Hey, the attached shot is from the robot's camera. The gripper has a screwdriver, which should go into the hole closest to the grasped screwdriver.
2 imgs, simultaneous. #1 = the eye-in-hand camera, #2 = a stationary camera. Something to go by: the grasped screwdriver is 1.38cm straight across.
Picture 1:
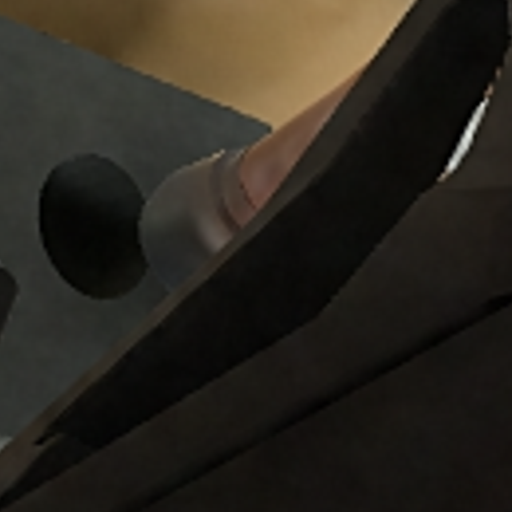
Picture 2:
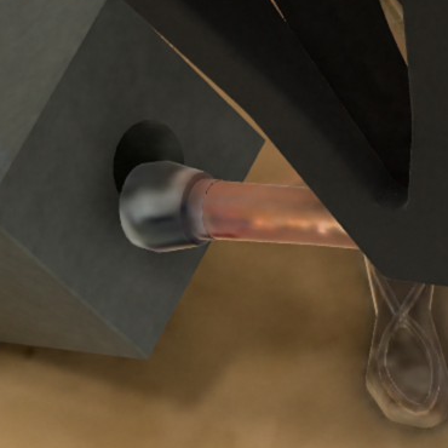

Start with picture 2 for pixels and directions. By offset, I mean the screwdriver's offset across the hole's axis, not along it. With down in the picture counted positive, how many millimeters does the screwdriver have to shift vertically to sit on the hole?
-5.9 mm

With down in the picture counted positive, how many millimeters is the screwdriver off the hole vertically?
5.9 mm

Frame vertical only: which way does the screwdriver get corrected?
Toward the top

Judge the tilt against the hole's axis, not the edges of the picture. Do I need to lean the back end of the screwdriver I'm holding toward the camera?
Yes.

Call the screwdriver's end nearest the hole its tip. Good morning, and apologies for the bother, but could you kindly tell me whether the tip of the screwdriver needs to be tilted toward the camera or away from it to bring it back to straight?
Away

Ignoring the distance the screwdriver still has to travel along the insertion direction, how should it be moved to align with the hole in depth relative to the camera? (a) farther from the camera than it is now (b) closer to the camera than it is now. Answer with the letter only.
a

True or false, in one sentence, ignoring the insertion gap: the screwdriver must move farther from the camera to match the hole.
True, it must move farther from the camera.

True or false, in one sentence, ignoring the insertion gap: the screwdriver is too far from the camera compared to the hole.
False, it is not too far from the camera.
